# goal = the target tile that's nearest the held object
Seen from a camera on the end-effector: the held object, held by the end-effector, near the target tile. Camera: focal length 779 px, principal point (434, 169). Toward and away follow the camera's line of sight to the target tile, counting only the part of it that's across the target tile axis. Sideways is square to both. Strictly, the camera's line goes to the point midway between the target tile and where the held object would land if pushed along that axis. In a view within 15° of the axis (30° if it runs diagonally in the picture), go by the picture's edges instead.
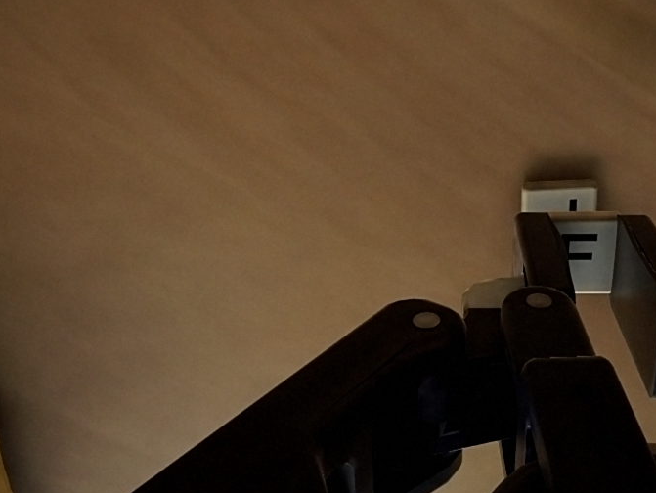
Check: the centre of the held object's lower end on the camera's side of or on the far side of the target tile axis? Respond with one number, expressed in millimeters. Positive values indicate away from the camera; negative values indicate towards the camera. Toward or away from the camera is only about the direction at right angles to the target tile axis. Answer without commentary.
-4.4

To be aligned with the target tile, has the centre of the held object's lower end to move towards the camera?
no

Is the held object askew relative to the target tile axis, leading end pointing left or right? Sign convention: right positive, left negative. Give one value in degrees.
1

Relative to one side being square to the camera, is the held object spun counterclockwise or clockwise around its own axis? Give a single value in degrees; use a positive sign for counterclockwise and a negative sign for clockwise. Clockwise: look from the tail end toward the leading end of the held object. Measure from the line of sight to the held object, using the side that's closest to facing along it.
-22

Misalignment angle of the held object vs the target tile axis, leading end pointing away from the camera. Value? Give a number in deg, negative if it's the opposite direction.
3
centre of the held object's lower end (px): (575, 248)
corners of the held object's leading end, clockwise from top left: (535, 210), (621, 209), (614, 286), (531, 286)
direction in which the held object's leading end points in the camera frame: [0.00, -0.35, 0.94]
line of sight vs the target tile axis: 28°
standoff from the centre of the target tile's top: 23.4 mm
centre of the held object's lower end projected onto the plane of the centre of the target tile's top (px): (555, 204)
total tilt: 3°
